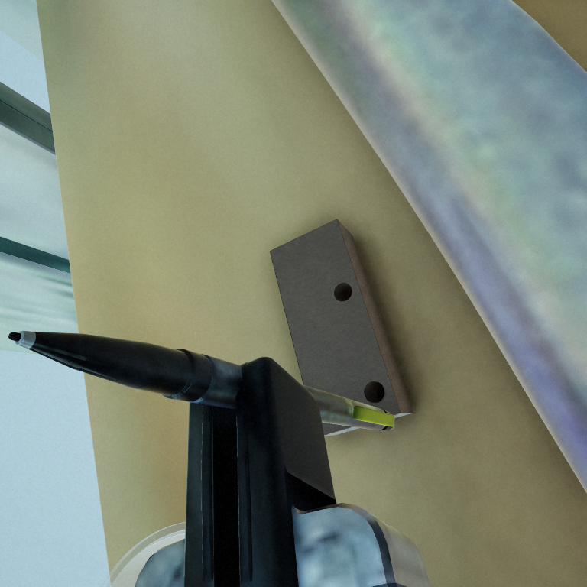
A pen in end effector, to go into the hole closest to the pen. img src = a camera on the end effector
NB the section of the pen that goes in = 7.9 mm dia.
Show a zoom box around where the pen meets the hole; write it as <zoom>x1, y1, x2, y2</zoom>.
<zoom>310, 360, 460, 510</zoom>
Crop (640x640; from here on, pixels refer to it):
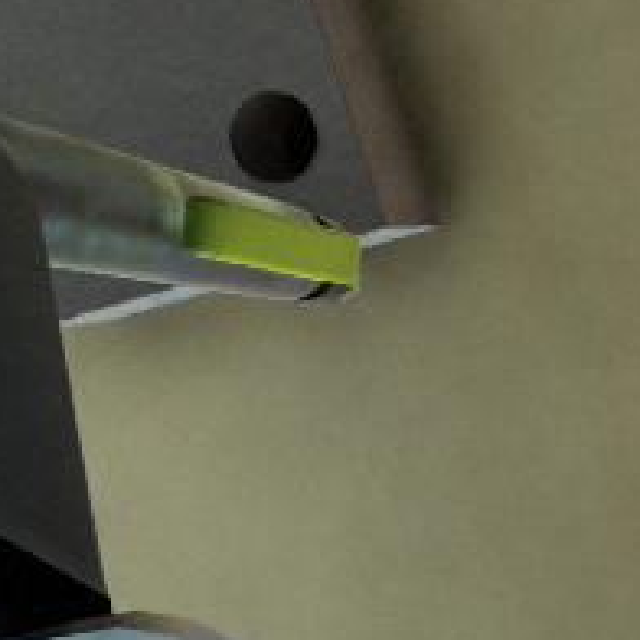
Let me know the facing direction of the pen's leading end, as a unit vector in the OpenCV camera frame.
[0.45, 0.31, 0.84]
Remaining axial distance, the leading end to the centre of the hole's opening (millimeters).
8.5 mm
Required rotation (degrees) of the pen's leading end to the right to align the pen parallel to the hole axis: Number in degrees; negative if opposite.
-1
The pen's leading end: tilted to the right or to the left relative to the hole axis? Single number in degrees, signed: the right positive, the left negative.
1
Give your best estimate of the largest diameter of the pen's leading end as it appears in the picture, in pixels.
73 px
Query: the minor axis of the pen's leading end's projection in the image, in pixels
68 px
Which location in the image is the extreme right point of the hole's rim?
[318, 136]
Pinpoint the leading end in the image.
[334, 264]
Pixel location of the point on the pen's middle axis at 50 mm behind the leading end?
[143, 220]
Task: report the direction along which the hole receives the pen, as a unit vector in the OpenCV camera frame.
[0.44, 0.24, 0.86]
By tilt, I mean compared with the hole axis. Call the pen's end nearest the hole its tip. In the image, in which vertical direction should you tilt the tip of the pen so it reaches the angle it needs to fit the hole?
Up
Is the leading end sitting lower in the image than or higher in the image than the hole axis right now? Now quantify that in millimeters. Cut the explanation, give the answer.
Lower, 11.9 mm
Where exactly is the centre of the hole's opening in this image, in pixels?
[272, 136]
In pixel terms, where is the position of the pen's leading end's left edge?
[300, 264]
